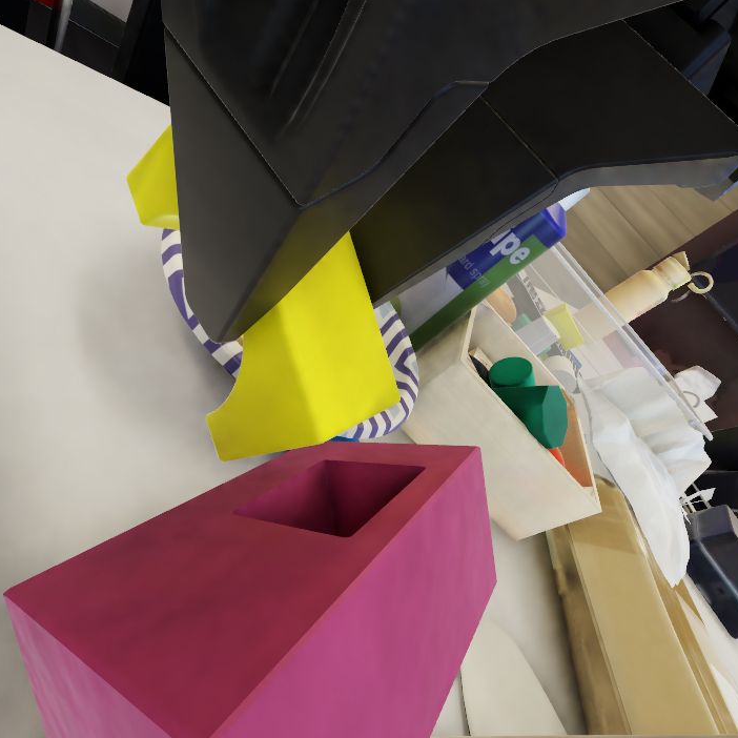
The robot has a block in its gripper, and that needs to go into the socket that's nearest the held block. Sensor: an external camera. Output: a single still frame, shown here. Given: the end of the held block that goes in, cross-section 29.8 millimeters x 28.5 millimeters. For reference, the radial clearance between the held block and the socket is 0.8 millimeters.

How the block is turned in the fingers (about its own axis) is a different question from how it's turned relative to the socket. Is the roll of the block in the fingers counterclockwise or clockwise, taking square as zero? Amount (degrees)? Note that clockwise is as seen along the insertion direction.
1 degree counterclockwise
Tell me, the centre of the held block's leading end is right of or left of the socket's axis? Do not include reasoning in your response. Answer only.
Left
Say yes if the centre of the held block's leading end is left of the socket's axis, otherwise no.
Yes
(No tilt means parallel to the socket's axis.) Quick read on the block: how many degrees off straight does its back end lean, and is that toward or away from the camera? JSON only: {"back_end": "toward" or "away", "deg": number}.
{"back_end": "away", "deg": 6}
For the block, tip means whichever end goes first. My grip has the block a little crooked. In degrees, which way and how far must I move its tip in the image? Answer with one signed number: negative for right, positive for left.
8°
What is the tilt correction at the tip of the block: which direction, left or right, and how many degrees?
Left, 8°
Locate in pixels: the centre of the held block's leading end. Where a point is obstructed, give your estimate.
x=315, y=431
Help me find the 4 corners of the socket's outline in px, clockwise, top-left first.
x=229, y=513, x=323, y=459, x=427, y=466, x=348, y=539
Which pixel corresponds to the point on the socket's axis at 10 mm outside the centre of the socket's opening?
x=325, y=444
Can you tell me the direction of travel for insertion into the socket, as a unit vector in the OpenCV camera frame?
[0.16, 0.98, 0.13]
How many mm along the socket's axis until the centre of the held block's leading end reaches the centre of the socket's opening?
12.8 mm
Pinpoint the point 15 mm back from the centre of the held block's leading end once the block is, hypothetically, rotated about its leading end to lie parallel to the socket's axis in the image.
x=302, y=361
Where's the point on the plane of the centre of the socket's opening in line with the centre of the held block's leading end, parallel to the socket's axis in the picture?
x=325, y=488
